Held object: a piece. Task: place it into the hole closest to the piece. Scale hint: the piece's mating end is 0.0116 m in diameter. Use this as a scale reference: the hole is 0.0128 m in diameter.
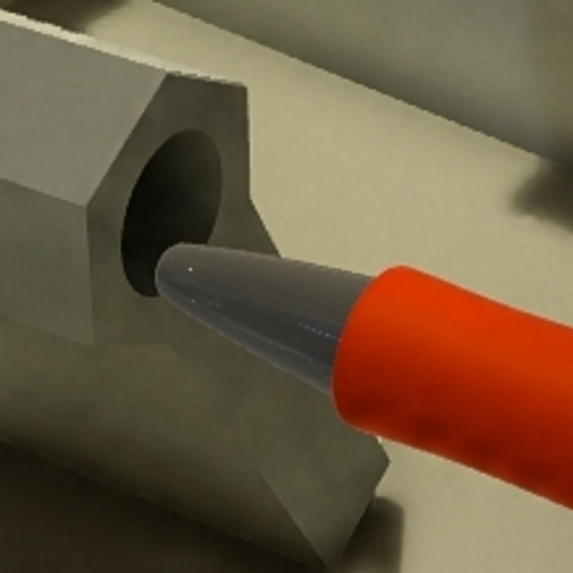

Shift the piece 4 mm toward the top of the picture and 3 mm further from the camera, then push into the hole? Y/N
Yes. It's already straight, so go ahead.
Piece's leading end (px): (168, 268)
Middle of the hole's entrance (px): (172, 213)
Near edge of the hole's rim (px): (129, 197)
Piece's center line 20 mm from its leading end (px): (408, 356)
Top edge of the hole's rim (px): (201, 130)
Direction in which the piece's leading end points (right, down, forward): [-0.84, -0.28, 0.46]
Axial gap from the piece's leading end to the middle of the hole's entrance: 3 mm
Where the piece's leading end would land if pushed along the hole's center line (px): (137, 257)
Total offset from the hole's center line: 5 mm
